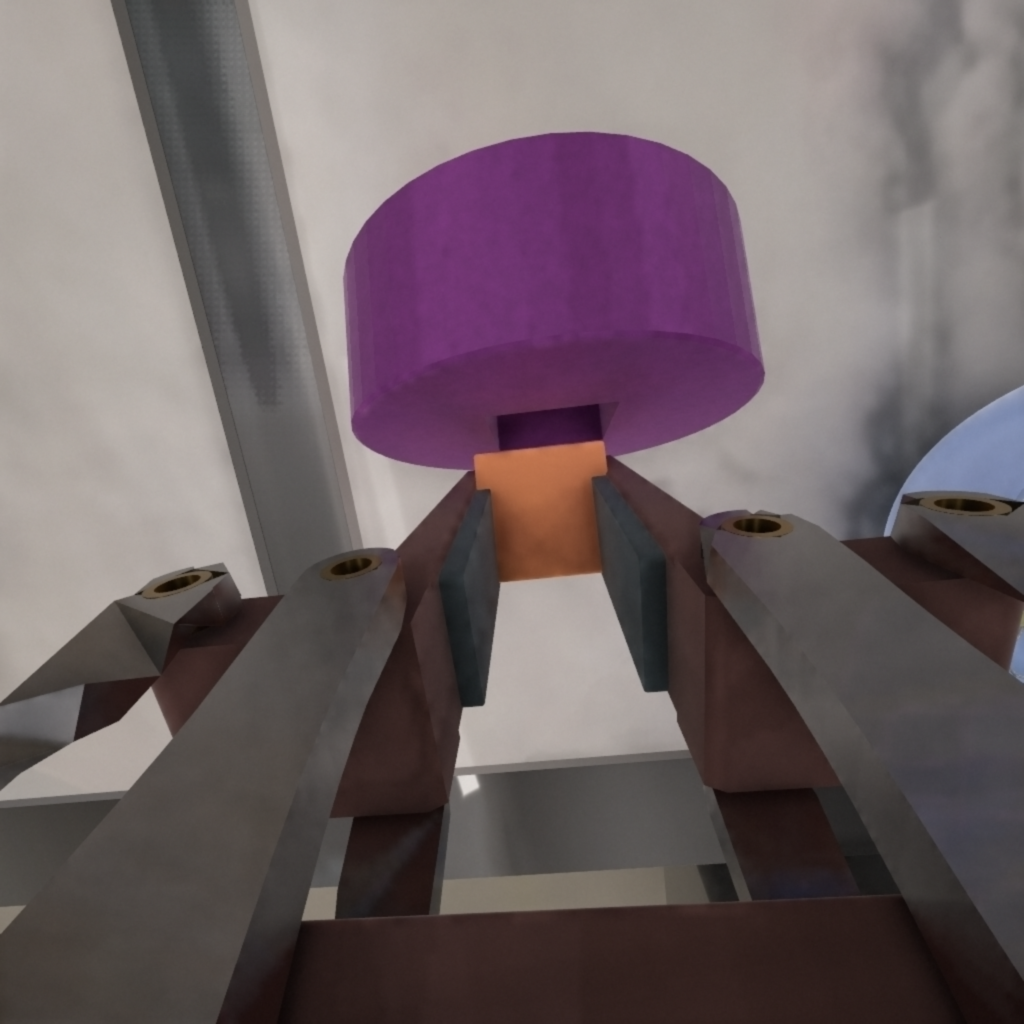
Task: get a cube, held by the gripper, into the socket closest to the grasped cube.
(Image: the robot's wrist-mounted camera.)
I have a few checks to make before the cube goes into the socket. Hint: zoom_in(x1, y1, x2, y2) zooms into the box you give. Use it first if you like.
zoom_in(350, 340, 650, 640)
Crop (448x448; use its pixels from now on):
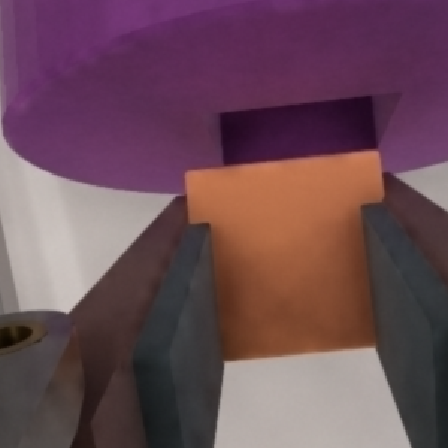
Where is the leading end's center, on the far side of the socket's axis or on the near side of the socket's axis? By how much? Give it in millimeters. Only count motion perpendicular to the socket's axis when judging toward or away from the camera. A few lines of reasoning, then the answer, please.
Leading end at (280, 182), socket at (300, 134)
Gap along the axis ≈ 8.8 mm
Pushed straight in, it lands at (275, 129)
Its miss has a component of 7.2 px to the near side
Scale that way ≈ 1.71 px/mm
Offset = 7.2 / 1.71 = 4.2 mm
Answer: near side, 4.2 mm
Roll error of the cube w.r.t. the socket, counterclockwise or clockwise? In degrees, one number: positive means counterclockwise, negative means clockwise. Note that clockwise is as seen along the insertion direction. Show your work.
Across its leading end, its midline runs from (196, 191) to (365, 172)
Matched to the socket, that would run from (196, 191) to (366, 172)
So it's rolled about 2° clockwise
Answer: -2
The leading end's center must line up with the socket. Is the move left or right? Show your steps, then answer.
Leading end at (280, 182), socket at (300, 134)
Gap along the axis ≈ 8.8 mm
Pushed straight in, it lands at (275, 129)
Its miss has a component of 24.4 px left
Scale that way ≈ 6.03 px/mm
Offset = 24.4 / 6.03 = 4.0 mm
Answer: right
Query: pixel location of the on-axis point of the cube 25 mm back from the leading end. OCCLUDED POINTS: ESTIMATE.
(297, 336)
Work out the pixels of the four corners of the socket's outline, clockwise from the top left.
(200, 115), (403, 91), (377, 148), (223, 165)
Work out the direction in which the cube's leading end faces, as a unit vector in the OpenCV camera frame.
[-0.10, -0.99, 0.10]
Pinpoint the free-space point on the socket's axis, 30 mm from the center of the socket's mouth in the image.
(318, 310)
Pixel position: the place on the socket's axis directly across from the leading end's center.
(305, 184)
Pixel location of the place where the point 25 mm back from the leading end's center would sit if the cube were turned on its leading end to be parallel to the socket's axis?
(296, 336)
